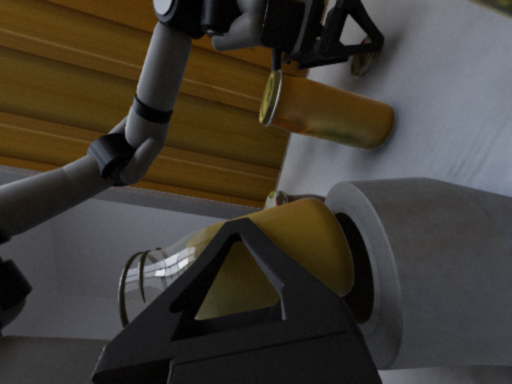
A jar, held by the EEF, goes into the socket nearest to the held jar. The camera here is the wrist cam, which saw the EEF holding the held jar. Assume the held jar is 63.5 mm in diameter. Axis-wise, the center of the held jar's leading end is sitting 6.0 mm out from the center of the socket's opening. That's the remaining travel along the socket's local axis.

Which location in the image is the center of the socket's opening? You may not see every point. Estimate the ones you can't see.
[345, 263]
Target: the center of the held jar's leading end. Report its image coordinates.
[331, 241]
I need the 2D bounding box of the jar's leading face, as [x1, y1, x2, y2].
[313, 199, 357, 287]
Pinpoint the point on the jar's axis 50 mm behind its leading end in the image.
[257, 263]
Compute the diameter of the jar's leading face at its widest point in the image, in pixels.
94 px
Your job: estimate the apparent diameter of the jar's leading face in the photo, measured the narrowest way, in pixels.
28 px
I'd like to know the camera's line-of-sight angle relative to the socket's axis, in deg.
69°
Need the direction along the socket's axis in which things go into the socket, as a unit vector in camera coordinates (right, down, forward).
[1.00, -0.06, 0.00]
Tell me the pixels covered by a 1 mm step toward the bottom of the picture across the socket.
1.7
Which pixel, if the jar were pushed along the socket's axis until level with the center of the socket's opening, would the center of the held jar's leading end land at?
[340, 240]
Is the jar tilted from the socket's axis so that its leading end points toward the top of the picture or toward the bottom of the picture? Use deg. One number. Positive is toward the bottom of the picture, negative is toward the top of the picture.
-12
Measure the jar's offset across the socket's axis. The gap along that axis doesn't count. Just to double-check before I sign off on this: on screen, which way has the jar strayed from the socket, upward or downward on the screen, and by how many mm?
Upward, 14.2 mm
